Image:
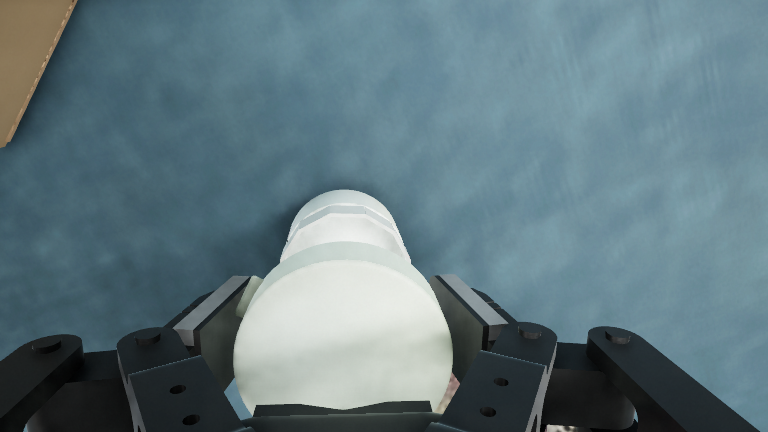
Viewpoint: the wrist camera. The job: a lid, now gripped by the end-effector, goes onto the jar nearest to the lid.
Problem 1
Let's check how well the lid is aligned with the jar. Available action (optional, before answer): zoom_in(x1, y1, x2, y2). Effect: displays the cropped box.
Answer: zoom_in(180, 92, 520, 432)
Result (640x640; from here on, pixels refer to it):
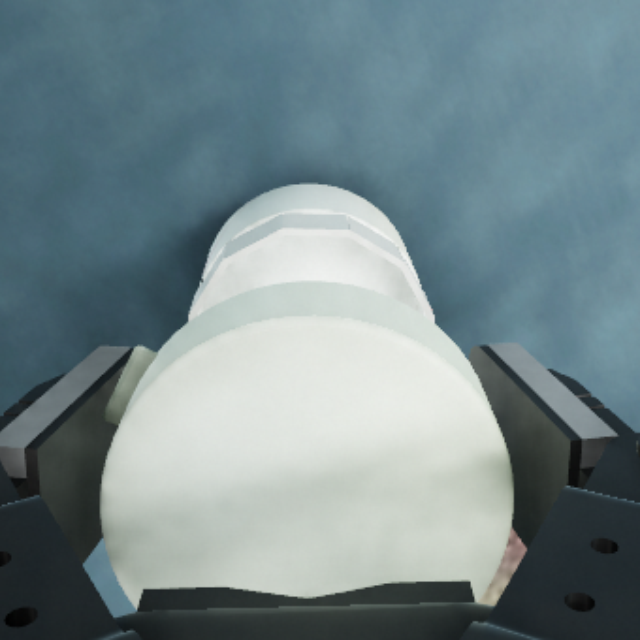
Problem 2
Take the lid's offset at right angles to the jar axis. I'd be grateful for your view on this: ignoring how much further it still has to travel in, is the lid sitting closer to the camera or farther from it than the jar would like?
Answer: closer
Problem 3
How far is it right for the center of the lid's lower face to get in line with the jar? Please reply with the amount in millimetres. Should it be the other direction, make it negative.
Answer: 1
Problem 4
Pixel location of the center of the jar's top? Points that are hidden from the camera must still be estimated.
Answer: (312, 347)
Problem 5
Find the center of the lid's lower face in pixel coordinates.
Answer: (310, 454)
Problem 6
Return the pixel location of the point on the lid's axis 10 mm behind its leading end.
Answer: (310, 490)
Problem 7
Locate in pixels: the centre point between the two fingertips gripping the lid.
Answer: (311, 397)
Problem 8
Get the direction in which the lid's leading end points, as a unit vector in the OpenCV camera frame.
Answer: [-0.07, -0.25, 0.96]
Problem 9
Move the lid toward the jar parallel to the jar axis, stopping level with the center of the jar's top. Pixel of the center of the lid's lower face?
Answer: (304, 317)
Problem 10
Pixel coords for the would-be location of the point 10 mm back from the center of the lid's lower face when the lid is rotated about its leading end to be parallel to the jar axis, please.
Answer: (312, 490)
